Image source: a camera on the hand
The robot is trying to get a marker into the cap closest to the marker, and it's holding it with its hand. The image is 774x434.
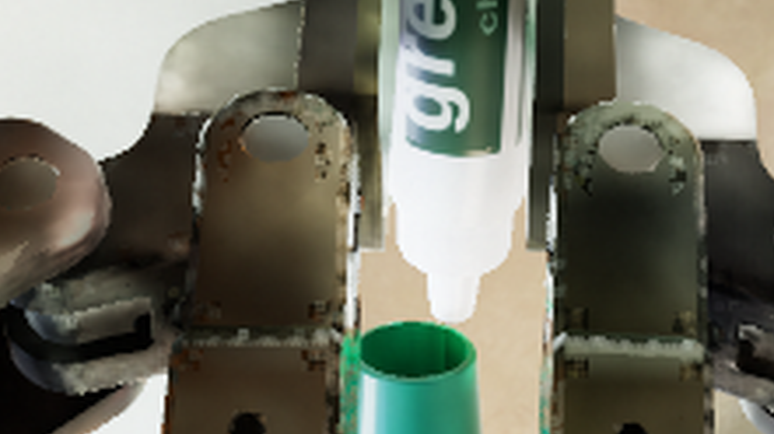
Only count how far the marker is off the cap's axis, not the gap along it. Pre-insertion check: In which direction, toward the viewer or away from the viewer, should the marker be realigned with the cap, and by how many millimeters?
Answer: Toward the viewer, 2 mm
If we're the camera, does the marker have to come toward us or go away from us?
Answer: toward us
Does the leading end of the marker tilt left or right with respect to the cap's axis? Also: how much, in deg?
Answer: left, 1°
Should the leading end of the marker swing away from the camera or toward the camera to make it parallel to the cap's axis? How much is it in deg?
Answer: toward, 13°
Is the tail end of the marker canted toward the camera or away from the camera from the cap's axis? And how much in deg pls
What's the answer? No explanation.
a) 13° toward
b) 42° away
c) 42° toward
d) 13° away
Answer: a
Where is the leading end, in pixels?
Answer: (451, 321)
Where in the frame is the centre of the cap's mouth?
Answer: (413, 349)
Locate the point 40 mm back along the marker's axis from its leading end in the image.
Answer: (462, 37)
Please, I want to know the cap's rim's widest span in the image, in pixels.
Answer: 111 px
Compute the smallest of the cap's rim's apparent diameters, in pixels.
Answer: 55 px
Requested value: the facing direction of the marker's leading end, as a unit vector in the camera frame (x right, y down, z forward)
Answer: [-0.11, 0.70, 0.70]
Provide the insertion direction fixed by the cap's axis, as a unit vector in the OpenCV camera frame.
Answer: [-0.07, 0.85, 0.53]
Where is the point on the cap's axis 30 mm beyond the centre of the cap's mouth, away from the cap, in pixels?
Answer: (414, 114)
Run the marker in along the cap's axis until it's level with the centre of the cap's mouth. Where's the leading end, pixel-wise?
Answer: (451, 342)
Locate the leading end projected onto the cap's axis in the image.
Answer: (413, 328)
